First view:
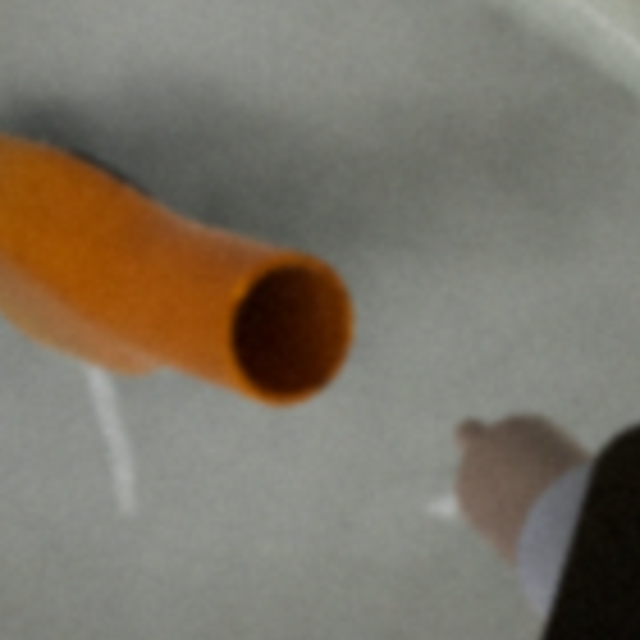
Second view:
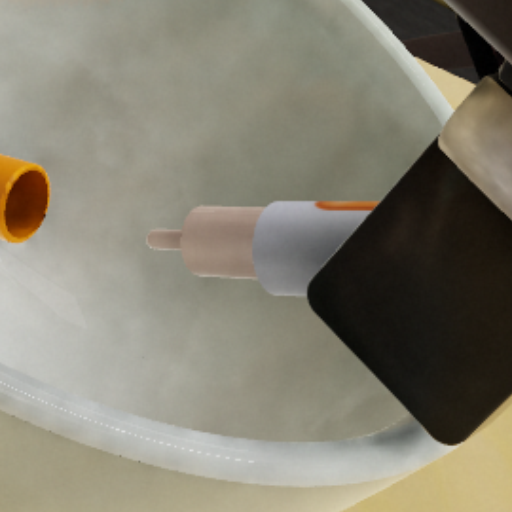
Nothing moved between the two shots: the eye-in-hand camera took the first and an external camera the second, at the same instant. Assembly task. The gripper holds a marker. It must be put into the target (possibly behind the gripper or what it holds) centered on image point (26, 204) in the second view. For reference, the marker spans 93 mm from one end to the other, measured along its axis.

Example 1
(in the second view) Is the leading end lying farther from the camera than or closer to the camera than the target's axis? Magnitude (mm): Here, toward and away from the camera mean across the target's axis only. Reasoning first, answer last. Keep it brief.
The second view: leading end at (148, 238), target at (26, 204)
The first view: leading end at (465, 430), target at (290, 330)
Let g be the gap along the axis, d the offset away from the second view's camera, and s the offset downward in the second view
s ≈ -0.3 mm
In the second view it looks 14.8 mm out along the axis: 0.82 g + 0.57 d = 14.8
In the first view it looks 12.0 mm out along the axis: 0.53 g - 0.54 d + 0.65 s = 12.0
Solving: g = 20.1 mm, d = -2.9 mm
Answer: Closer, 2.9 mm

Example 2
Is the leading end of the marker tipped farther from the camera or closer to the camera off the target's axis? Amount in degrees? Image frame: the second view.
Farther, 6 degrees

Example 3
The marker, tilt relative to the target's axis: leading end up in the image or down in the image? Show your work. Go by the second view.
Leading end at (148, 238)
20 mm back along its center line: (296, 243)
If it were straight, that would be at (298, 284)
The difference has a component of 38.5 px up in the image
At about 9.13 px/mm, that's 38.5 / 9.13 = 4.2 mm
Its rear end leans asin(4.2 / 20) = 12° that way, so its leading end points down in the image
Answer: Down

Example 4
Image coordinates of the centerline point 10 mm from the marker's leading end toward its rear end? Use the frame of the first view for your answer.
(534, 494)

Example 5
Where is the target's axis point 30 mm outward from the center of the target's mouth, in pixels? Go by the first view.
(553, 416)

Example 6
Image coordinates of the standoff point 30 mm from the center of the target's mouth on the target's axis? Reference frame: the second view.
(231, 267)

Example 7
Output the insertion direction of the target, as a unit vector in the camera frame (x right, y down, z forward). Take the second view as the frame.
[-0.76, -0.22, 0.61]

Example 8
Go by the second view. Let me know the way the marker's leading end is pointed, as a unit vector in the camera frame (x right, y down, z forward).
[-0.74, 0.01, 0.67]

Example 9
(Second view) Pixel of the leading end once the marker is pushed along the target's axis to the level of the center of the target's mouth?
(14, 197)

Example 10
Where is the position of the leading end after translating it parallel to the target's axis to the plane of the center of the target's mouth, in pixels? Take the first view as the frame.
(298, 371)

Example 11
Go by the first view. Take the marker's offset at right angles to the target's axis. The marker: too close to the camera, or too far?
Too far

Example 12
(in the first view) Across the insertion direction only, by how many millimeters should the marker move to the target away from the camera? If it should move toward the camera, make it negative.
-1.6 mm
